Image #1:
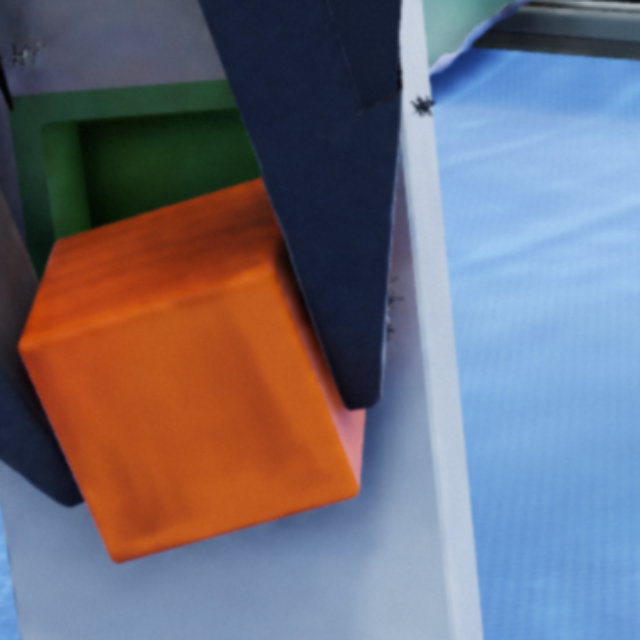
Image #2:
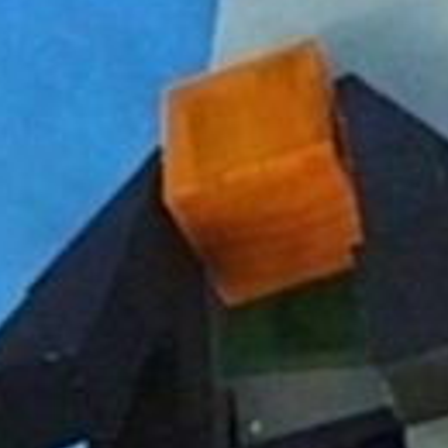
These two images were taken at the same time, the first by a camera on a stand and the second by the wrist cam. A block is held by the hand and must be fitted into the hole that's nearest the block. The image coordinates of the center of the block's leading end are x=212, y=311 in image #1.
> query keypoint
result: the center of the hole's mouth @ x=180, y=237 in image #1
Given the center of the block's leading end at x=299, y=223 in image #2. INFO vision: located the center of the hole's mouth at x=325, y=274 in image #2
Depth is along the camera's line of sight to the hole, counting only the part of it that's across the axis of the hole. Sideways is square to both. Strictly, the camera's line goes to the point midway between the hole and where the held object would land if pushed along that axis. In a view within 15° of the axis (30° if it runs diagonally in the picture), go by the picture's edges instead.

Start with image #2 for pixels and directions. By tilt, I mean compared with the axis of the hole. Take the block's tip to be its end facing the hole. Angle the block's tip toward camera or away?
away

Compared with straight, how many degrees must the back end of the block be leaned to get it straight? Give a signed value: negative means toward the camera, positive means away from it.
-10°

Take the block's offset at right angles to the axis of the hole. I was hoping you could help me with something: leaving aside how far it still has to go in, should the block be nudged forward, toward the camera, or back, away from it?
forward

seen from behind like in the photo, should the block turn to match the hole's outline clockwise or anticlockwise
clockwise

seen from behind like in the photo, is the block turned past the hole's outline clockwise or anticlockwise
anticlockwise

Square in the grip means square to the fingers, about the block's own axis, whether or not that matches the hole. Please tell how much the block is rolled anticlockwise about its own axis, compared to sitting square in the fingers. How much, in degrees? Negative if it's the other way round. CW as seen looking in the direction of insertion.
1

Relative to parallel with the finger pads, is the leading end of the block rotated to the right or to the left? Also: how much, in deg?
0°

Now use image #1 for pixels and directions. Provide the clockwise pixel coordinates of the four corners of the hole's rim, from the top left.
x=38, y=122, x=292, y=103, x=320, y=351, x=72, y=366

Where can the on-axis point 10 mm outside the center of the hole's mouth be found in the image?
x=160, y=263

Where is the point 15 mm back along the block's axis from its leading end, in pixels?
x=199, y=377

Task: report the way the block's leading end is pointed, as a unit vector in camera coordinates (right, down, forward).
[0.03, -0.44, 0.90]

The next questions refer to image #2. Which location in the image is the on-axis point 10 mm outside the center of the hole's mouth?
x=308, y=240

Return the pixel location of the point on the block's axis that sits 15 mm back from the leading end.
x=265, y=158

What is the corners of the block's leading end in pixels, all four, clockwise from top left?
x=221, y=193, x=365, y=145, x=387, y=258, x=228, y=308

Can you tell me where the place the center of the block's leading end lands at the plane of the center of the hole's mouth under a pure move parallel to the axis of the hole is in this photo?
x=307, y=238

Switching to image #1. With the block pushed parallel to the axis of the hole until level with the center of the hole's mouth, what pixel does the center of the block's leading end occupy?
x=220, y=299

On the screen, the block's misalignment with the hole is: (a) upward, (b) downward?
(b) downward

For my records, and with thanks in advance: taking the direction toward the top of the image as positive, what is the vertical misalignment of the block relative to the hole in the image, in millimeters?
-6 mm
